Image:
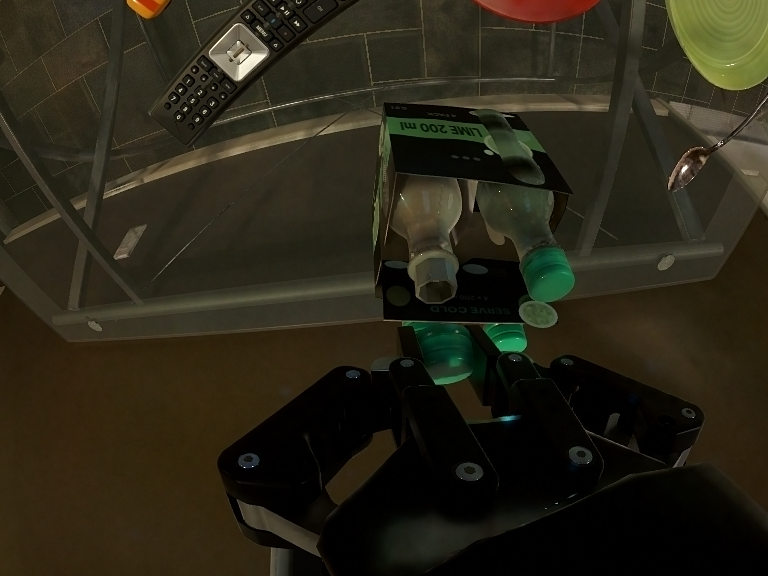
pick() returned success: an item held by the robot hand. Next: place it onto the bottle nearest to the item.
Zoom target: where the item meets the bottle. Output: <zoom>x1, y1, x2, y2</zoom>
<zoom>330, 240, 500, 410</zoom>
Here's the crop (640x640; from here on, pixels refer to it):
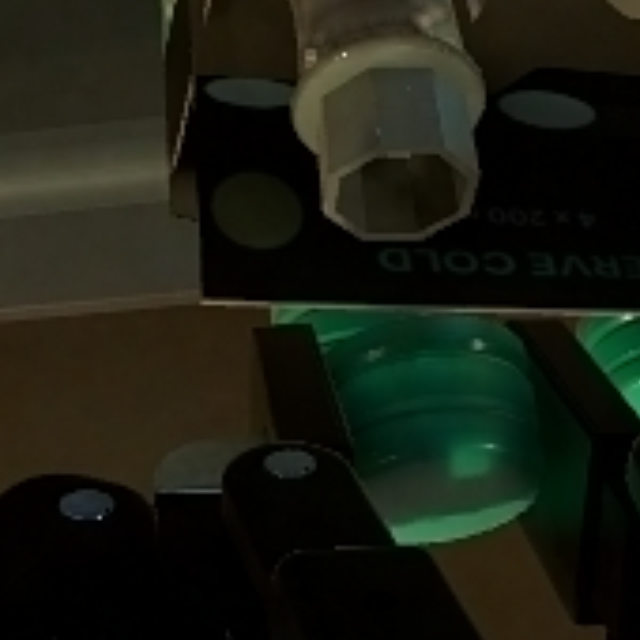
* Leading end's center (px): x=417, y=371
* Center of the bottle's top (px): x=401, y=194
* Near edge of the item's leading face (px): x=410, y=313
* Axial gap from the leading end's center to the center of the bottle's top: 0.0268 m
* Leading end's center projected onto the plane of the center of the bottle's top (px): x=394, y=190
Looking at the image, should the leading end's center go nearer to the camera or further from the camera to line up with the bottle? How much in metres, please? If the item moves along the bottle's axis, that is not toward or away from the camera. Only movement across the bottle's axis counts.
0.0011 m further
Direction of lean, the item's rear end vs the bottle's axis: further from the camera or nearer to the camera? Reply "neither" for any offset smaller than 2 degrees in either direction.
neither
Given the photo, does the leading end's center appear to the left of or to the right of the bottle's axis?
Left
